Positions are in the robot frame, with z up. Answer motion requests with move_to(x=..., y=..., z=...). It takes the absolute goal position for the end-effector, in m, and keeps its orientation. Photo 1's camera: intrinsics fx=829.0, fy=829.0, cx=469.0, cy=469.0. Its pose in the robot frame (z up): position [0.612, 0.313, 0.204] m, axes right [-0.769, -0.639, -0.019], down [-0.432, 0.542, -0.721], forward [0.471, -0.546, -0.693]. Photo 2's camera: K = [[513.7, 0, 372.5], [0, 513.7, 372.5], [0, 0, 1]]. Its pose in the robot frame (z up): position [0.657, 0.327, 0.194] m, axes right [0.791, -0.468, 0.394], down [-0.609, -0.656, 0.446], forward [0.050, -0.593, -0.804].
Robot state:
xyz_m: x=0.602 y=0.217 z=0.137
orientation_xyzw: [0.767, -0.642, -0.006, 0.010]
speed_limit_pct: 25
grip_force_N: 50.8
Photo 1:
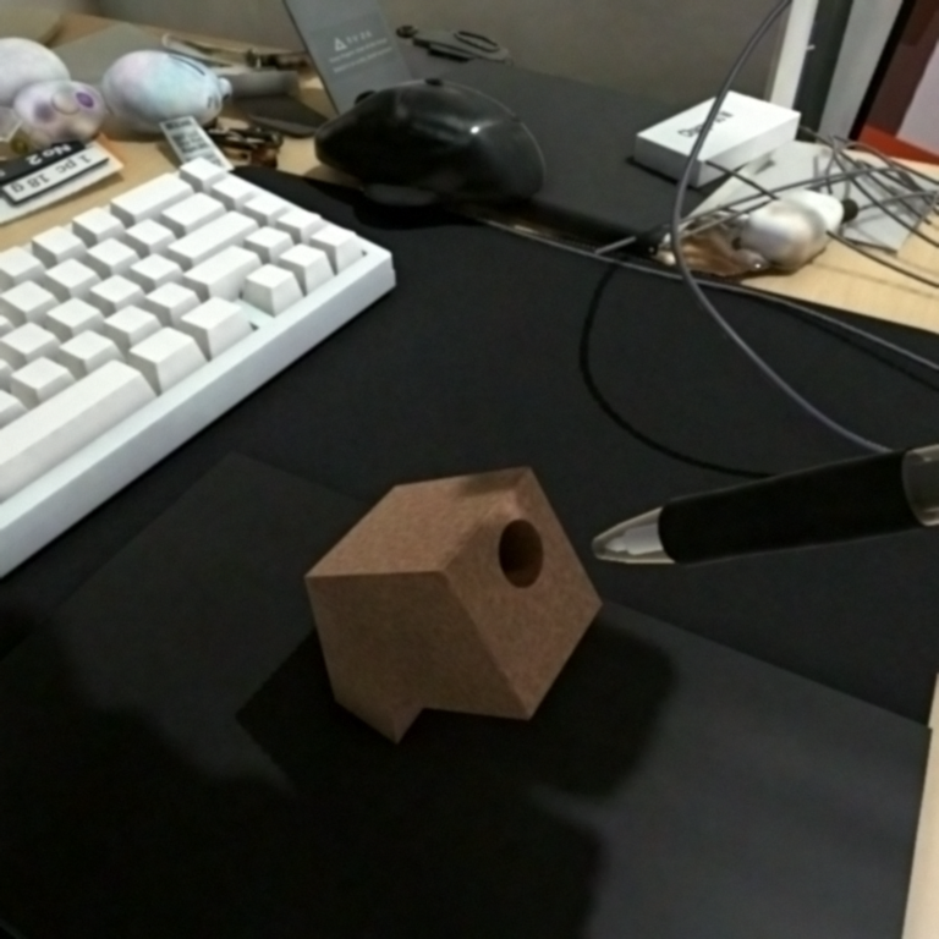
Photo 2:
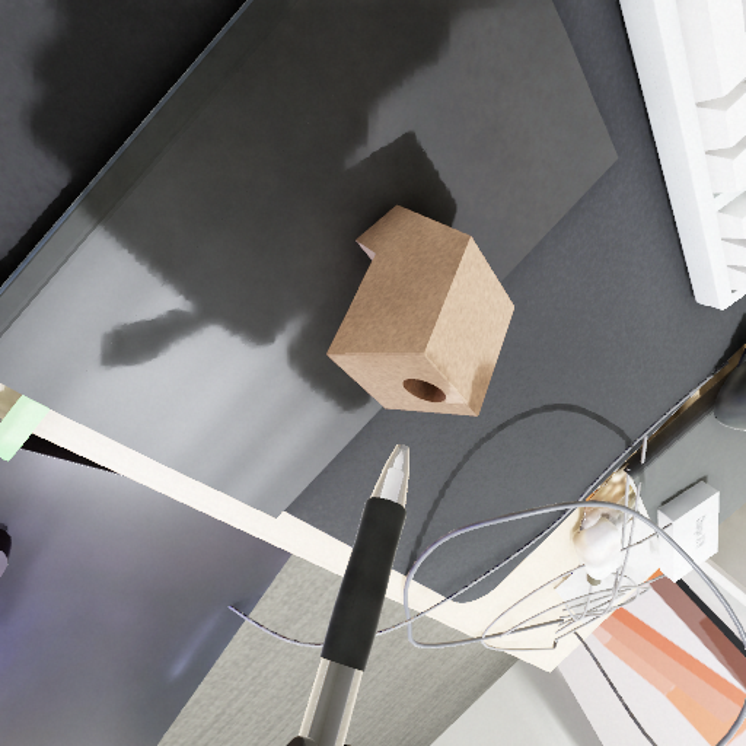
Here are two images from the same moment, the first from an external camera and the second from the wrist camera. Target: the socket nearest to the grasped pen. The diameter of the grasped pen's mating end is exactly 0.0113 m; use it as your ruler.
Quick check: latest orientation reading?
[0.767, -0.642, -0.006, 0.010]

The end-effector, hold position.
move_to(x=0.602, y=0.217, z=0.137)

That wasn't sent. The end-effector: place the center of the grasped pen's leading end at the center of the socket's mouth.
move_to(x=0.617, y=0.220, z=0.127)
